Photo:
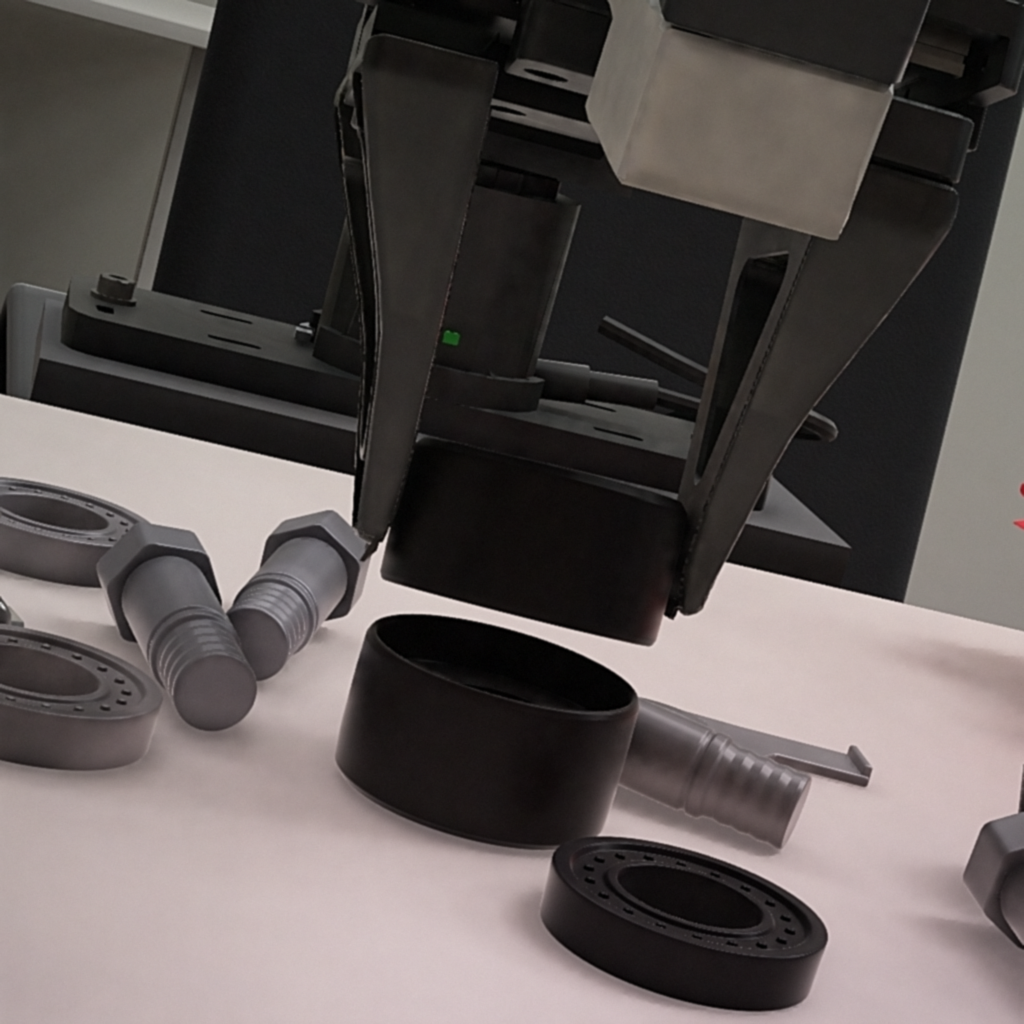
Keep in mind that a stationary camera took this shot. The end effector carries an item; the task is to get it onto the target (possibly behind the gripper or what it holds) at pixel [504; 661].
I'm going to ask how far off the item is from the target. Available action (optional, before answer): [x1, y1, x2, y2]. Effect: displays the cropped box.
[320, 390, 770, 840]
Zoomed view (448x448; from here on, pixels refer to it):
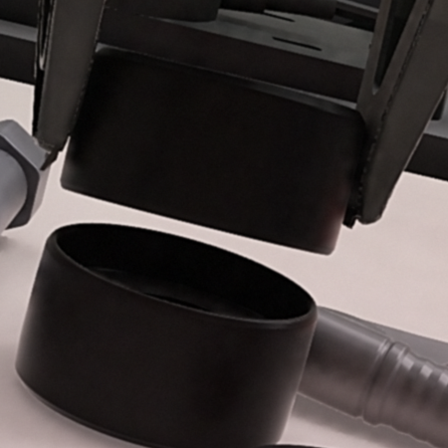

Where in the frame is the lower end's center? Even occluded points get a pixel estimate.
(195, 222)

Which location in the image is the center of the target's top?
(183, 269)

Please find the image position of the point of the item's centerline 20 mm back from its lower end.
(226, 99)

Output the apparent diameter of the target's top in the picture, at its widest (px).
277 px

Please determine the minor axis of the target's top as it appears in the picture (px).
70 px

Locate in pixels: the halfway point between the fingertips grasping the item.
(204, 181)

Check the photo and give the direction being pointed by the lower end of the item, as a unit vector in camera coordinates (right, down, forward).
[-0.24, 0.97, -0.02]

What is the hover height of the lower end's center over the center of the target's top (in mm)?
8.0 mm

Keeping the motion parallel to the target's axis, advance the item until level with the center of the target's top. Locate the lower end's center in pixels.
(182, 269)

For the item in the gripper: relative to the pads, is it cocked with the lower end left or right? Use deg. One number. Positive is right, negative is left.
0

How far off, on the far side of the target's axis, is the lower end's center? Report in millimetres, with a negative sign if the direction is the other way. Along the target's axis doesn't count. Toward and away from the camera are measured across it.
-0.1

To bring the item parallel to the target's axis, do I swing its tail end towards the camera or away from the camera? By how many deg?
towards, 12°

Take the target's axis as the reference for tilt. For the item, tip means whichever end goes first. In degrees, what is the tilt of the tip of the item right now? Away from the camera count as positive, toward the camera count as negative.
-12°

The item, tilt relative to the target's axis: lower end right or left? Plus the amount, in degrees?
right, 1°

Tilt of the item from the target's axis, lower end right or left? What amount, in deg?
right, 1°
